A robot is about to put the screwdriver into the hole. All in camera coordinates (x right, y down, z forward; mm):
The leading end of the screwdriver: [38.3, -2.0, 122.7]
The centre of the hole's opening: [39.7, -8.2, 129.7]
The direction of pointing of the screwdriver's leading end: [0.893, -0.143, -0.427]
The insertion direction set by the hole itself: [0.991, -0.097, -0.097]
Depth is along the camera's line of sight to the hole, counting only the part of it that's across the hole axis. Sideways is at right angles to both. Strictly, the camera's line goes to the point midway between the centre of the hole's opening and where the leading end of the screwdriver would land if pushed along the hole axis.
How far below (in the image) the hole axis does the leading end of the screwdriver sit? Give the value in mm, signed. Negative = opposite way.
5.9
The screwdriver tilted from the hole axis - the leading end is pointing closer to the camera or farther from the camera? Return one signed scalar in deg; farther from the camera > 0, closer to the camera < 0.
-20
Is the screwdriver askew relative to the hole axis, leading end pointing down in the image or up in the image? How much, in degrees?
3 degrees up
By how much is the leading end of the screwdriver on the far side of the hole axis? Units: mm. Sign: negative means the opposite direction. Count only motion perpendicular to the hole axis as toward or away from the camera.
-7.2
